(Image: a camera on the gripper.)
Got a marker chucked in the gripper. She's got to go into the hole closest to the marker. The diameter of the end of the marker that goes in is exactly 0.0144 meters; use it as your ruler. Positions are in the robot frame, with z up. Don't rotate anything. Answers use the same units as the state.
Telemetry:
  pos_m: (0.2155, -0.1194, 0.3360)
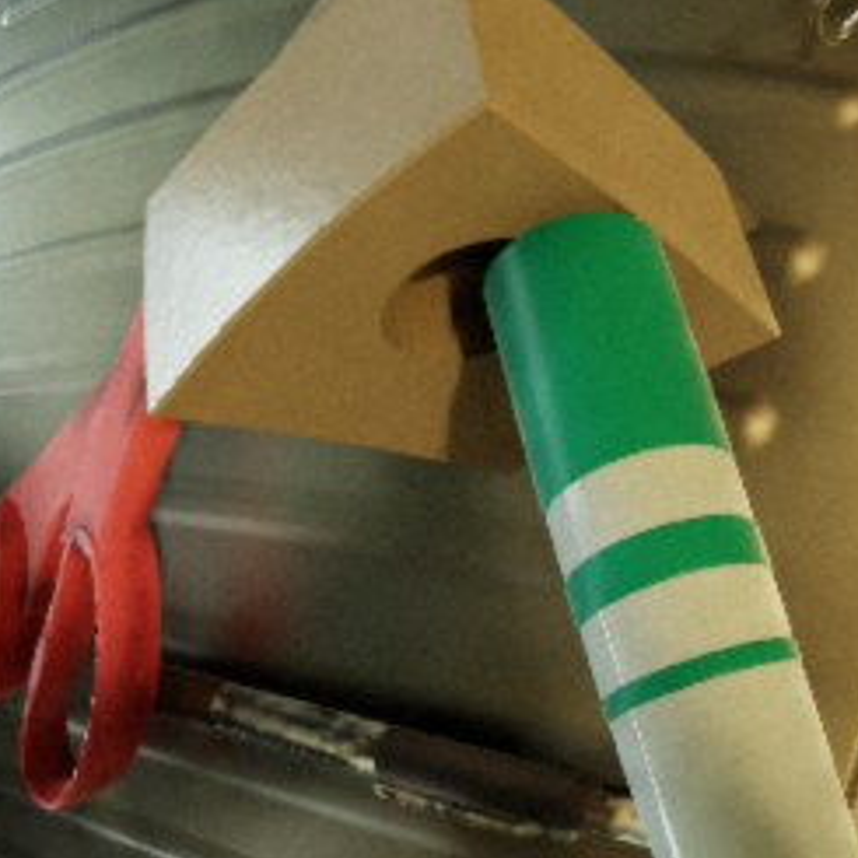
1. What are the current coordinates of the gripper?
(0.2155, -0.1194, 0.3360)
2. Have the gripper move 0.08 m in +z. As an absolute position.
(0.2155, -0.1194, 0.4160)
